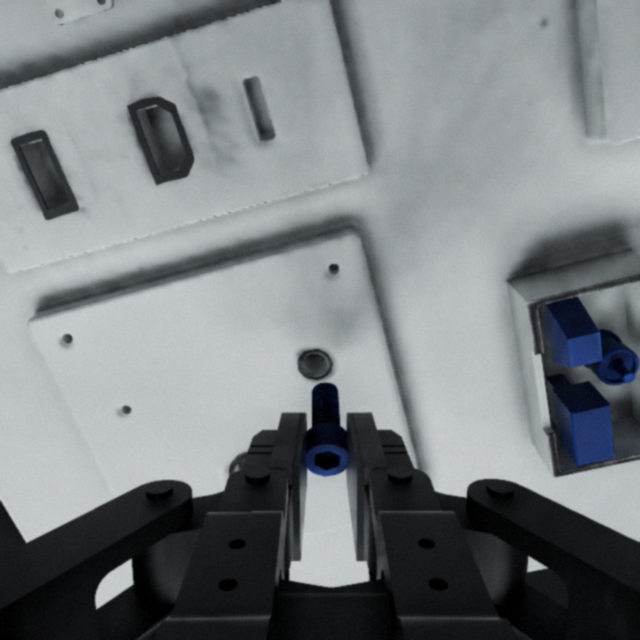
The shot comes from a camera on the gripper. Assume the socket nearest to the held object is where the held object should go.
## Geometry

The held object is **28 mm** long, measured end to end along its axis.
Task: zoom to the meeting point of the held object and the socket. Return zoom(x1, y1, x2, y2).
zoom(230, 350, 390, 510)
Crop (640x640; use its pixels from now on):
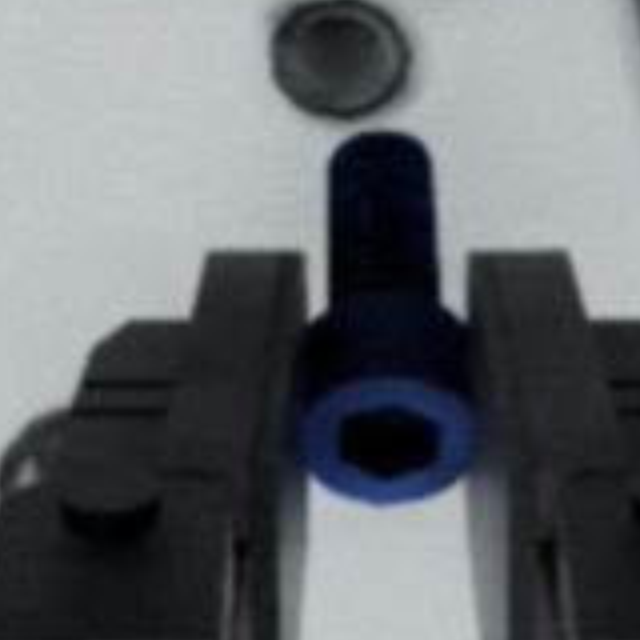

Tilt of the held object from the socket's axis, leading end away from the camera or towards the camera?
towards

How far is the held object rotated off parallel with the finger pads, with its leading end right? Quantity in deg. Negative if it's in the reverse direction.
-0.9

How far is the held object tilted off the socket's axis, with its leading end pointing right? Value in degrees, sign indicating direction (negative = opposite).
-1.2

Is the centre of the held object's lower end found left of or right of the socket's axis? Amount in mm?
right, 3.3 mm

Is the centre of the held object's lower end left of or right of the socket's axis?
right

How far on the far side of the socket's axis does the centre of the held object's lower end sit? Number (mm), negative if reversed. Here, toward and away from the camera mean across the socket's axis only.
1.6
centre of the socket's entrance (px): (339, 58)
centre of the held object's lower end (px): (379, 165)
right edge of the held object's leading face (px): (433, 165)
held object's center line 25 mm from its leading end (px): (388, 409)
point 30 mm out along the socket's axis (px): (334, 250)
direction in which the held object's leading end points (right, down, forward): [-0.02, -0.56, 0.83]
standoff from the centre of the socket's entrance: 14.9 mm
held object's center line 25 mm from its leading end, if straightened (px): (381, 350)
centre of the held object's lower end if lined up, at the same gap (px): (337, 146)
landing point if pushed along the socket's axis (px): (379, 76)
